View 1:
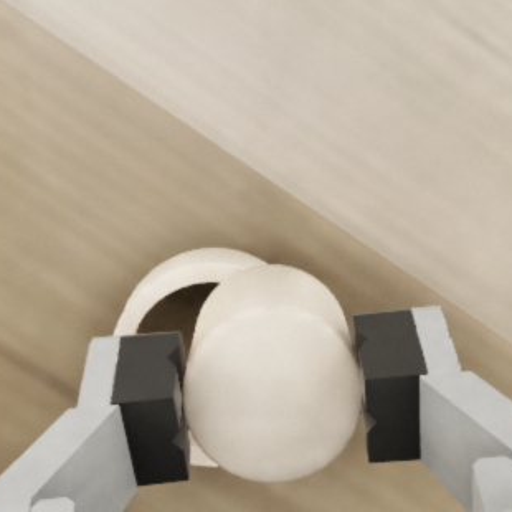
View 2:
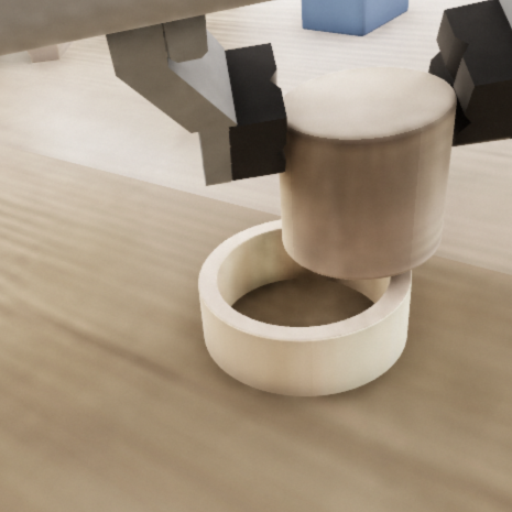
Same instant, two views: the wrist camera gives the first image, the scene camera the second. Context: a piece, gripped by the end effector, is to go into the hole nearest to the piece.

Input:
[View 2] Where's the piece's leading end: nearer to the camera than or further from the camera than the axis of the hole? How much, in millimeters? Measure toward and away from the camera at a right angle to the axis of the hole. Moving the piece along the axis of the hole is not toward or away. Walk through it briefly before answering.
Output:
View 2: leading end at [358, 236], hole at [299, 272]
View 1: leading end at [271, 338], hole at [211, 366]
Let g be the gap along the axis, d the offset away from view 2's camera, and s the offset to the right in view 2
s ≈ 11.0 mm
In view 2 it looks 6.6 mm out along the axis: 0.8 g + 0.6 d - 0.03 s = 6.6
In view 1 it looks -6.7 mm out along the axis: 0.34 g - 0.94 d - 0.05 s = -6.7
Solving: g = 3.0 mm, d = 7.6 mm
=> 7.6 mm further
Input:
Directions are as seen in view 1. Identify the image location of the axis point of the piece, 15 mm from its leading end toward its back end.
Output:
[272, 366]
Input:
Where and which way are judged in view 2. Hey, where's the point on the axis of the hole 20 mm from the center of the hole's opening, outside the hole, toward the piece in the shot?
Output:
[297, 184]
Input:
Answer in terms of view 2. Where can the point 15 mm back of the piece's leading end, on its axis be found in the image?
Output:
[360, 170]
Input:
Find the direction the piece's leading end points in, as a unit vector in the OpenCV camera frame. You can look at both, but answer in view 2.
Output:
[0.21, 0.77, 0.60]
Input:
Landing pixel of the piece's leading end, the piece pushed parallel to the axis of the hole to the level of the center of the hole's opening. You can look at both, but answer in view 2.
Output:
[358, 249]
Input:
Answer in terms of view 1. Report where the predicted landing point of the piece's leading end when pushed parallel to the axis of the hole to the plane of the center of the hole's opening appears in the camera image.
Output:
[271, 333]
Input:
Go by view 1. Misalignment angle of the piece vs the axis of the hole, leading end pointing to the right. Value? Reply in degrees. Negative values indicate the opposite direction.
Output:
0
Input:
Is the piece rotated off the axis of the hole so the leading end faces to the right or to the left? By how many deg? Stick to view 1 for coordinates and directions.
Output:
0°
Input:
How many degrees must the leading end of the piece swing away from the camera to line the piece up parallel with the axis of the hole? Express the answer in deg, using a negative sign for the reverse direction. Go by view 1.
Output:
0
